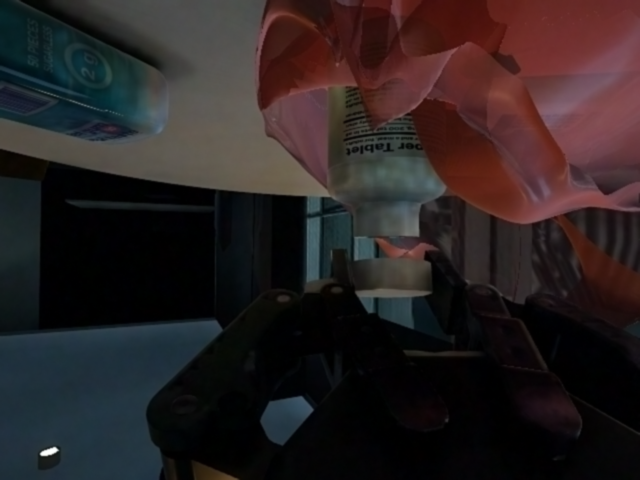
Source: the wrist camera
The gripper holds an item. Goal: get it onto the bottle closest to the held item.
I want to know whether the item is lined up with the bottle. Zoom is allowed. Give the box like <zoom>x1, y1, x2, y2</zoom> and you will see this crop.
<zoom>310, 170, 450, 310</zoom>
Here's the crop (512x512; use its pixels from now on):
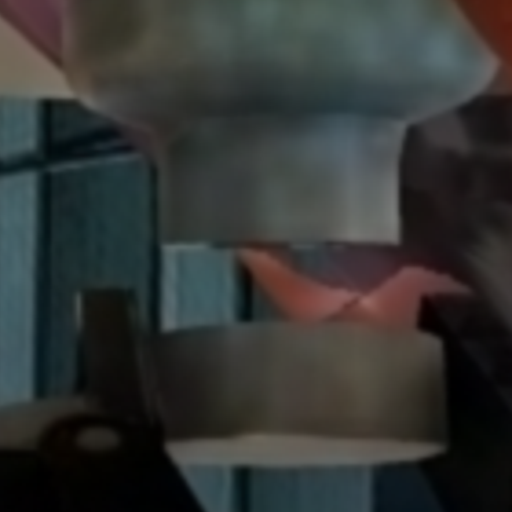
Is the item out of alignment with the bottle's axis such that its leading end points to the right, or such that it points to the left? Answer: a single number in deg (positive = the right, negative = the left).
-1
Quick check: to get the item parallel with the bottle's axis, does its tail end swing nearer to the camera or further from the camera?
Further
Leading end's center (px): [279, 350]
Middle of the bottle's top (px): [277, 245]
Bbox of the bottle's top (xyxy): [159, 242, 397, 247]
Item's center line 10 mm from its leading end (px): [281, 430]
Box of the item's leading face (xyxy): [122, 320, 443, 373]
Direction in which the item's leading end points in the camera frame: [0.01, -0.97, 0.23]
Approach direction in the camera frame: [0.00, -1.00, 0.01]
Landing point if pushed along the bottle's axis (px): [278, 244]
